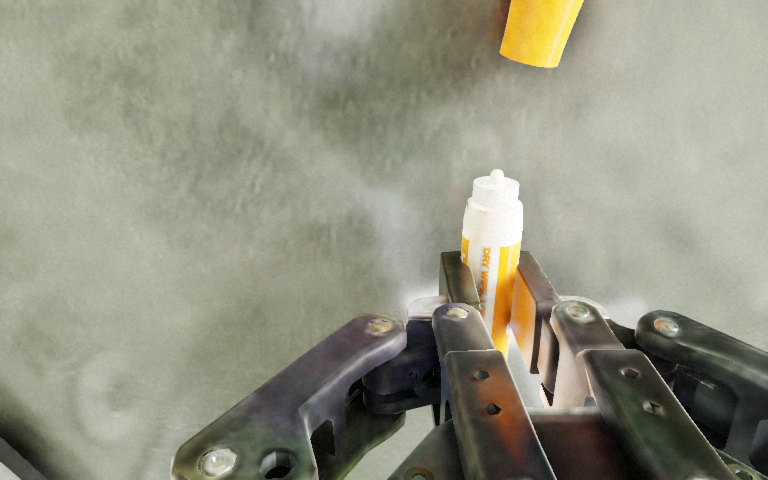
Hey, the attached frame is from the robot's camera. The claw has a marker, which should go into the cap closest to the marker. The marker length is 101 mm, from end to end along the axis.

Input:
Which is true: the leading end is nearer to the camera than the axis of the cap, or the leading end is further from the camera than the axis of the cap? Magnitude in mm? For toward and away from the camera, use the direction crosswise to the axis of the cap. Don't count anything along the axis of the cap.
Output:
7.3 mm nearer

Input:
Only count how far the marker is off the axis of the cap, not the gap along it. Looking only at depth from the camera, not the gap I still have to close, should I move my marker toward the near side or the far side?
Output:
Toward the far side.

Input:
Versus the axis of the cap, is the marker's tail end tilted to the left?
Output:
no

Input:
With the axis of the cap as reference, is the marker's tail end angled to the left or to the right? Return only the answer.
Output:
right

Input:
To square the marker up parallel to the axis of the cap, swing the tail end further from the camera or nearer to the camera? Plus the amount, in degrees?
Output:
5.2° further

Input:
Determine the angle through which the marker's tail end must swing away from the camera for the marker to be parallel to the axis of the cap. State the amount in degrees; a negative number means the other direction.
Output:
5.2
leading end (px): [497, 169]
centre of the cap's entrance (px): [528, 58]
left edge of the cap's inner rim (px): [502, 52]
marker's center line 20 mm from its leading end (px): [491, 234]
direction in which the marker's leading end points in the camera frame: [0.00, -0.91, -0.41]
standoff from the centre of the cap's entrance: 29.1 mm
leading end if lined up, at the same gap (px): [497, 159]
